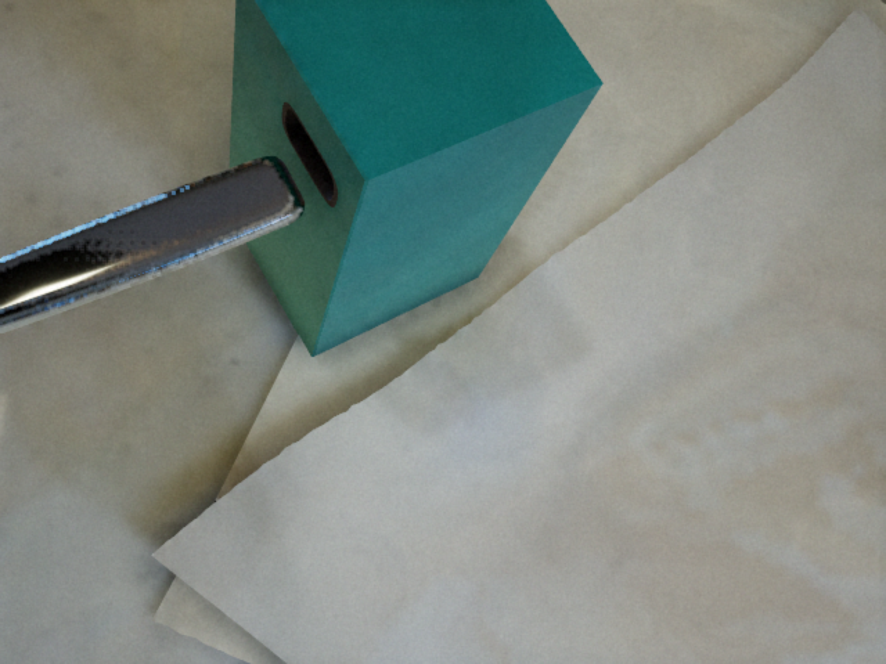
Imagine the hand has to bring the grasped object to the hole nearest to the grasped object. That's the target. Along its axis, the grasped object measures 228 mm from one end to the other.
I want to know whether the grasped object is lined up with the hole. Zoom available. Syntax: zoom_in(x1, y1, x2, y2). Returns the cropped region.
zoom_in(0, 0, 380, 380)
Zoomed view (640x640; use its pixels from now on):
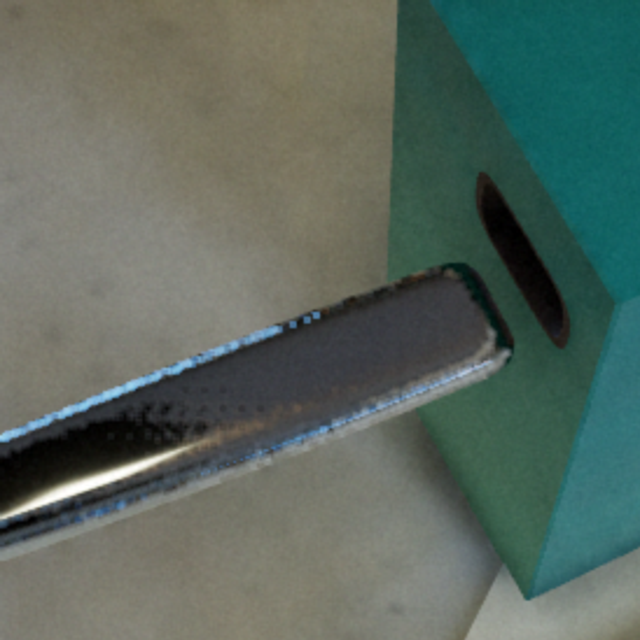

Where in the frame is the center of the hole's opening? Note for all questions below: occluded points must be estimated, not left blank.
(521, 260)

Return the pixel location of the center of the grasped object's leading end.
(497, 308)

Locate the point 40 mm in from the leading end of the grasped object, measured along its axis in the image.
(158, 437)

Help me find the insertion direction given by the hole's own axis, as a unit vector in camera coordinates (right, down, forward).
[0.83, -0.42, 0.37]

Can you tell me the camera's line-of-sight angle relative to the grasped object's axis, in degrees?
78°

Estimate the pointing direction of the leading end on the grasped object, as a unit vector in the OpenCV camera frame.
[0.87, -0.40, 0.29]

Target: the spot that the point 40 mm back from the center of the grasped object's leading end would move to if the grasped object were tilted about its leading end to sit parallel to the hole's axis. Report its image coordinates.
(162, 442)

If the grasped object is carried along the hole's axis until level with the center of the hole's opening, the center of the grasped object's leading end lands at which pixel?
(534, 293)

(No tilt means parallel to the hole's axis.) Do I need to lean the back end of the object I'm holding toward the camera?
Yes.

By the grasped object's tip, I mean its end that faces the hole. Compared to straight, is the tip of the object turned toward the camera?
Yes

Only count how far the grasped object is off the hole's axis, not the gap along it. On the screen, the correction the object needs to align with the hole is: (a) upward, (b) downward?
(a) upward
